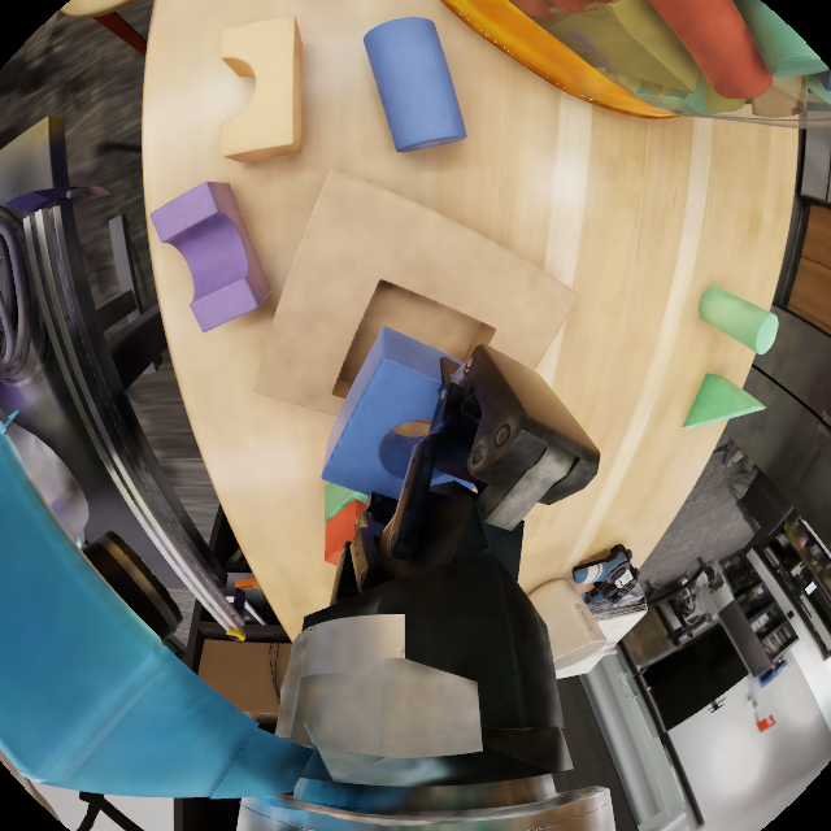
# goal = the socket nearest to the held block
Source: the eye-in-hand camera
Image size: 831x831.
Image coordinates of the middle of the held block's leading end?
(415, 409)

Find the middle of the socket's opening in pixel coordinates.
(413, 361)

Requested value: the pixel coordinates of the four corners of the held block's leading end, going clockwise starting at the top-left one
(383, 323), (507, 383), (439, 474), (328, 434)

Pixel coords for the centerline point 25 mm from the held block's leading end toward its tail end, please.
(418, 436)

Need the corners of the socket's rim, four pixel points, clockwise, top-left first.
(379, 277), (497, 329), (440, 428), (330, 395)

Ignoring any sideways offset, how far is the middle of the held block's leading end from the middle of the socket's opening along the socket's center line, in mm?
24.9 mm

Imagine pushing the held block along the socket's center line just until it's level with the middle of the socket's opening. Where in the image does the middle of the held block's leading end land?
(408, 388)

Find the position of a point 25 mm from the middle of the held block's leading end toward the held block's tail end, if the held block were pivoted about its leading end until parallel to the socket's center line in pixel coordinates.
(423, 435)

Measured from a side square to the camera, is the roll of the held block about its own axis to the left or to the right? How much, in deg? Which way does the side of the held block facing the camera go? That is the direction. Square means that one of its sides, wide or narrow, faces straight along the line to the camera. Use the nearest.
right, 33.6°

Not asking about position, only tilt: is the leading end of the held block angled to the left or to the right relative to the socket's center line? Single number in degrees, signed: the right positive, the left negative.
+5.8

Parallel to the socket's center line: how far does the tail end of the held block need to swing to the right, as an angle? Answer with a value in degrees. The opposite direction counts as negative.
+5.8

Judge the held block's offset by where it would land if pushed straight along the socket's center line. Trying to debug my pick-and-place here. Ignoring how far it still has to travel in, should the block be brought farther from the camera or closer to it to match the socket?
Closer

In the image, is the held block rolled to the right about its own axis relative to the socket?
yes

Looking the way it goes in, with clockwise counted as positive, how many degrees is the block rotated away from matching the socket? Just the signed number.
+2.5
